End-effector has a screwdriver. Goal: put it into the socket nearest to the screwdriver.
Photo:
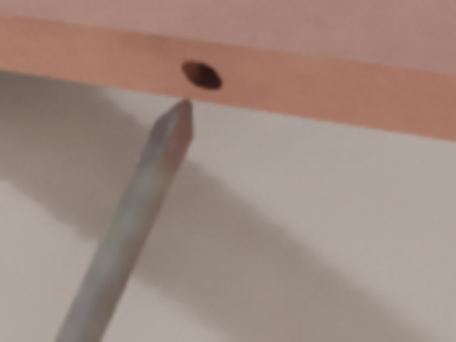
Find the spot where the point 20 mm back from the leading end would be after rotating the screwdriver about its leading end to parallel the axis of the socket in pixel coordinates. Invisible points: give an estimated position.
(122, 223)

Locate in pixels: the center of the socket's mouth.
(201, 75)

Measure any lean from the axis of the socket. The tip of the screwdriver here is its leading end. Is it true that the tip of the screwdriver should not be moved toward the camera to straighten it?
No

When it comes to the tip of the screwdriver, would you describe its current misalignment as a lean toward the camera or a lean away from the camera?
Away

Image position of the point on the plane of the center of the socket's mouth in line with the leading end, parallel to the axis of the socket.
(204, 68)

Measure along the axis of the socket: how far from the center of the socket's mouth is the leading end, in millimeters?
5.5 mm

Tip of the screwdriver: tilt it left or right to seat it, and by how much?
Right by 3°

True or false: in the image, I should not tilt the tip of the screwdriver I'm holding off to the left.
True

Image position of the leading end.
(187, 101)

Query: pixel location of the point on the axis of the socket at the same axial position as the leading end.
(184, 108)
